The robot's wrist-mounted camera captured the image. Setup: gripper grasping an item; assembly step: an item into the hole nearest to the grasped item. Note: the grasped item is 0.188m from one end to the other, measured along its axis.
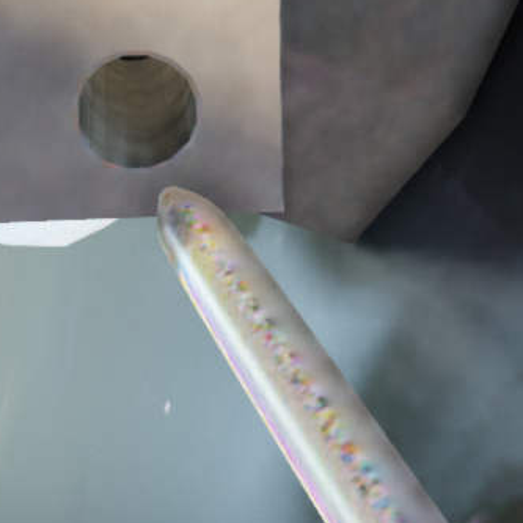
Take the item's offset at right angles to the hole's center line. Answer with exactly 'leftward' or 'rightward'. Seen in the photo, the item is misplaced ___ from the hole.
rightward
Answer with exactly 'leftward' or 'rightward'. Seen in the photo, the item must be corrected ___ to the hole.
leftward
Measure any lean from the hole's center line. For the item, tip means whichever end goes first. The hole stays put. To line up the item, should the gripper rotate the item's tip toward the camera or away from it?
Rotate the tip 10.8° away from the camera.
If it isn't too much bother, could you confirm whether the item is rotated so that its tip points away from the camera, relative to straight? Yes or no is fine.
No
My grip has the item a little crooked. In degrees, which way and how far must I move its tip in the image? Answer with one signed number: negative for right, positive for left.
-15.0°
